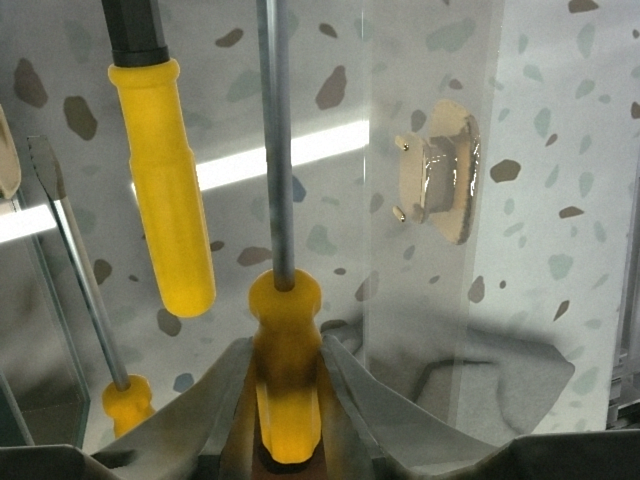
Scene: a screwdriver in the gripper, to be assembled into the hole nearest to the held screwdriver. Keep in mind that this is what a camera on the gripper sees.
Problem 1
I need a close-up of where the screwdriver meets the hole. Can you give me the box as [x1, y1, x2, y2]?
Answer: [140, 200, 420, 480]
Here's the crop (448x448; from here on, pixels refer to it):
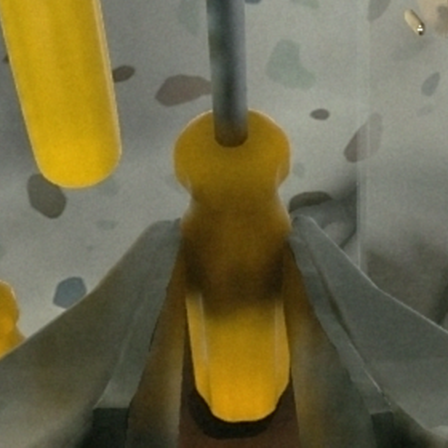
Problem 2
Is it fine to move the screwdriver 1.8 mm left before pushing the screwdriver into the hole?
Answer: No. Tilt the screwdriver's back end 11° to the far side, pivoting on its leading end. Then make that move, and push it straight in.
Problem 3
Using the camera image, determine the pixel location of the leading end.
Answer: (242, 383)
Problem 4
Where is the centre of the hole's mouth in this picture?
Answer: (234, 399)
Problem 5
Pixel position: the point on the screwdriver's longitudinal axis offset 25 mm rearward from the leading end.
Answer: (239, 309)
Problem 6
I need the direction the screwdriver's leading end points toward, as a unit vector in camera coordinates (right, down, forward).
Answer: [-0.01, 0.77, 0.64]
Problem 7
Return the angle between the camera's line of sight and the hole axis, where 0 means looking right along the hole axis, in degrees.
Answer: 40
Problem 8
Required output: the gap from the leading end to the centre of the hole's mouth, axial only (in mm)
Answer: 4.1
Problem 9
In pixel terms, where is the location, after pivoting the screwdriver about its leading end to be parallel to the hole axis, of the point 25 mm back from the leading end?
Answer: (237, 287)
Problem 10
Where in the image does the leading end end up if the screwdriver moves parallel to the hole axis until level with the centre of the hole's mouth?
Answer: (243, 398)
